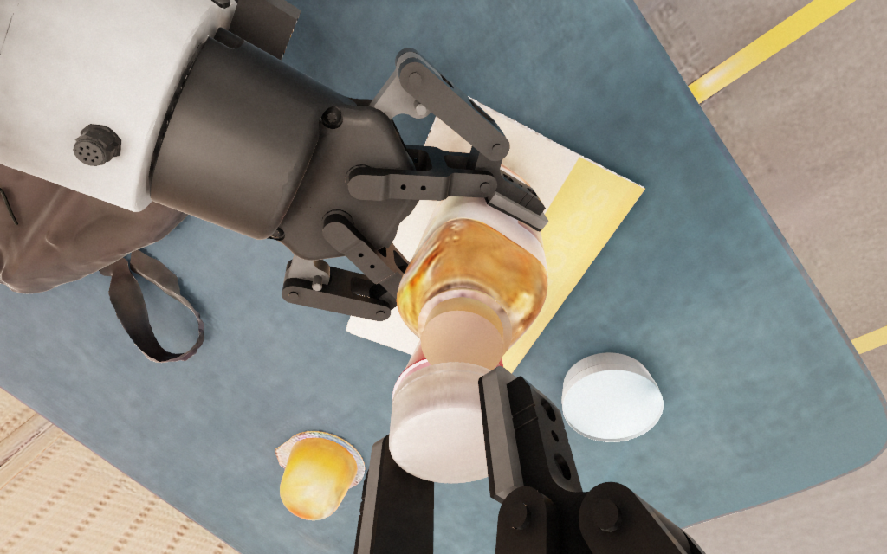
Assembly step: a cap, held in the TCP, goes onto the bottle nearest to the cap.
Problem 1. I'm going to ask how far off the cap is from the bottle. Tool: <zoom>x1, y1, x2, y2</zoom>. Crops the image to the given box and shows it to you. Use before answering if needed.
<zoom>340, 260, 550, 470</zoom>
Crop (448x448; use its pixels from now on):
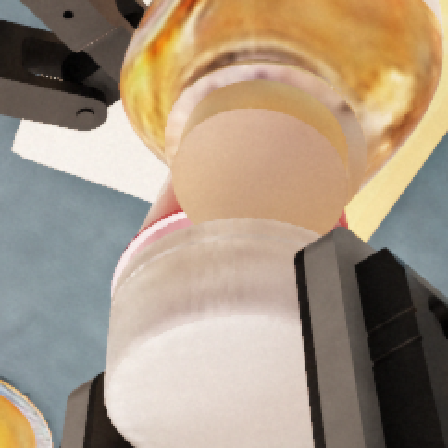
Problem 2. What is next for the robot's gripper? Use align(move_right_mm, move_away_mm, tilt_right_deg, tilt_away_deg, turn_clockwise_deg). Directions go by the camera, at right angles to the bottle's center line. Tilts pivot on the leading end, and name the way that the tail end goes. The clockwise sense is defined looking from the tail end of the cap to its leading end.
align(-0.1, 0.0, -10, -7, 0)
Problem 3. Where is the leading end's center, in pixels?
[239, 305]
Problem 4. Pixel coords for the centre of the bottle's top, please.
[259, 184]
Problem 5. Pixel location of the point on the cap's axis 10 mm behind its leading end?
[241, 361]
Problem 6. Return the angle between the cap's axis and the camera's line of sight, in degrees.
52
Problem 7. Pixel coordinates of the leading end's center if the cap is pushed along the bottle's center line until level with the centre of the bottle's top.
[260, 185]
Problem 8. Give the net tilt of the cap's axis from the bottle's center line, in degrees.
12
